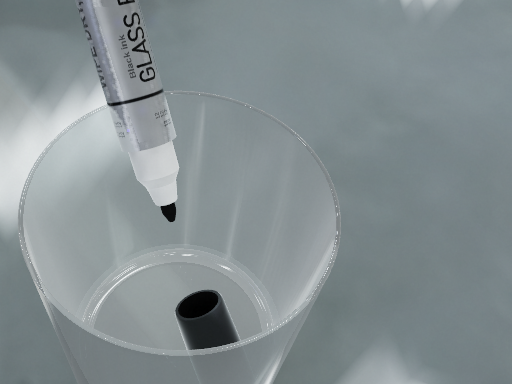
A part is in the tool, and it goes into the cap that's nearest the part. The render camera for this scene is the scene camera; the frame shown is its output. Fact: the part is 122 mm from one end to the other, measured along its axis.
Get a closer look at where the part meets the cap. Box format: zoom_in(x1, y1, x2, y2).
zoom_in(70, 100, 320, 350)
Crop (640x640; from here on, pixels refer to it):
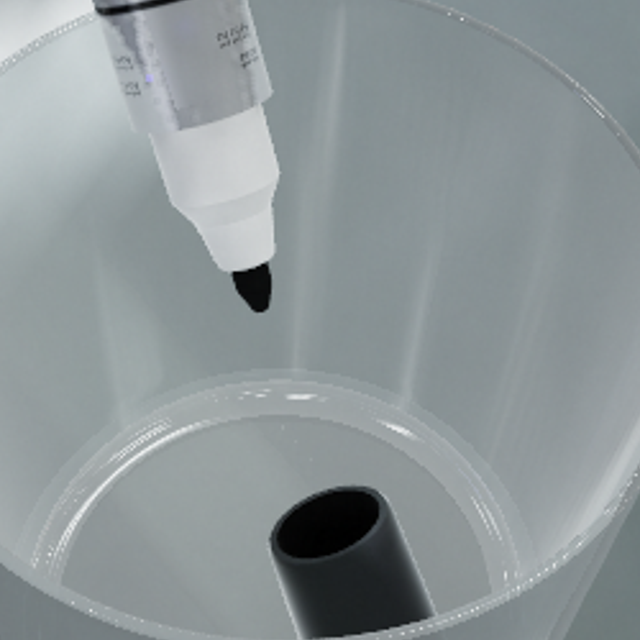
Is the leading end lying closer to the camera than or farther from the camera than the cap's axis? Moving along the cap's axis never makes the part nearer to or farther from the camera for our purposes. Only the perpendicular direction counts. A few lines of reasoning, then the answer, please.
Leading end at (262, 311), cap at (328, 523)
Gap along the axis ≈ 31.5 mm
Pushed straight in, it lands at (345, 529)
Its miss has a component of 12.6 px closer to the camera
Scale that way ≈ 4.43 px/mm
Offset = 12.6 / 4.43 = 2.8 mm
Answer: closer
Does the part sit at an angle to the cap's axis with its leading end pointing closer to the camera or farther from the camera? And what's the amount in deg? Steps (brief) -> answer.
If it were straight, the part would be seen about 66° from end-on
It's seen about 71° from end-on
Its tail end leans 71 - 66 = 5° farther from the camera, so its leading end points closer to the camera
Answer: 5° closer
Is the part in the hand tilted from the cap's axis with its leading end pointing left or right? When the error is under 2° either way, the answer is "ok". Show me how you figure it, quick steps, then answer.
Leading end at (262, 311)
30 mm back along its center line: (187, 59)
If it were straight, that would be at (170, 70)
The difference has a component of 20.5 px right
At about 9.43 px/mm, that's 20.5 / 9.43 = 2.2 mm
Its tail end leans asin(2.2 / 30) = 4° that way, so its leading end points left
Answer: left
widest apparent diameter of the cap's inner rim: 109 px
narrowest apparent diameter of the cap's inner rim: 58 px
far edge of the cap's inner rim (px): (318, 496)
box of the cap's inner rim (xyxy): [276, 489, 379, 558]
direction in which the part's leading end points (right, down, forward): [0.22, 0.92, 0.31]
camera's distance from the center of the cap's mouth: 19.2 cm
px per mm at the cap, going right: 8.1
